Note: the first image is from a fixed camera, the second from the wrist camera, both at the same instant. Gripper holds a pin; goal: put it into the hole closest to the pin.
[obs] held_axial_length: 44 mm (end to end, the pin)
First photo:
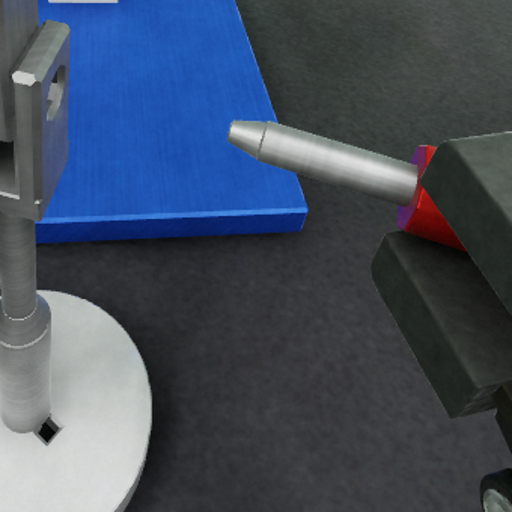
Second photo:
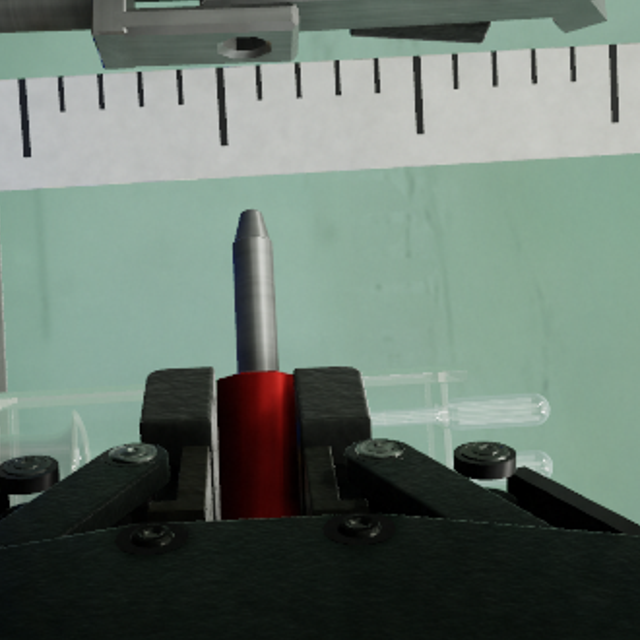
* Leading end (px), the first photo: [228, 130]
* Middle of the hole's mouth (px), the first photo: [55, 91]
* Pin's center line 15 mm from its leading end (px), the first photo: [352, 168]
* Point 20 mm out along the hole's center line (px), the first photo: [212, 128]
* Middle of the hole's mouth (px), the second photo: [244, 47]
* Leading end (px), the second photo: [250, 212]
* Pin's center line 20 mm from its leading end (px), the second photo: [258, 367]
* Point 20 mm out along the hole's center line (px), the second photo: [249, 196]
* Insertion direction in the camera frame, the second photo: [-0.03, -0.97, 0.25]
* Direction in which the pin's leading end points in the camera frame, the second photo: [-0.04, -0.94, 0.35]
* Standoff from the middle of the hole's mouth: 22.0 mm
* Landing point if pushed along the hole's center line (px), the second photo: [245, 48]
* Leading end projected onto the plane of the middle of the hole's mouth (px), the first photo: [56, 89]

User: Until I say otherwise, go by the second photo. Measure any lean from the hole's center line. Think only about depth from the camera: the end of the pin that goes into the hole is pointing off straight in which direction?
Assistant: Away from the camera

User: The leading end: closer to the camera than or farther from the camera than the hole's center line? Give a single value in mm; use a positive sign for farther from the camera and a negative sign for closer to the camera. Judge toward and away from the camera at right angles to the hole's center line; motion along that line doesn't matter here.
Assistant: 0.3

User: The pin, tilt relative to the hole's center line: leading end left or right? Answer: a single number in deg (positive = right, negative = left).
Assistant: -1

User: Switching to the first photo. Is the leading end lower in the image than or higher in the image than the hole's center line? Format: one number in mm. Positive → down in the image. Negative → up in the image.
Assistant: -0.3

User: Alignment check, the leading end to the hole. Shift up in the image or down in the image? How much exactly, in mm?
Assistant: 0.3 mm down

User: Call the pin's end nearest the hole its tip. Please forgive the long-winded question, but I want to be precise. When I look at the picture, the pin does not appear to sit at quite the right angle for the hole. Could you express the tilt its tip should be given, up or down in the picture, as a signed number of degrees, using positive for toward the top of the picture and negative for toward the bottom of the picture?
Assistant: -4°

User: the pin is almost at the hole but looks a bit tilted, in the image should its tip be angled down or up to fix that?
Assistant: its tip should be angled down.
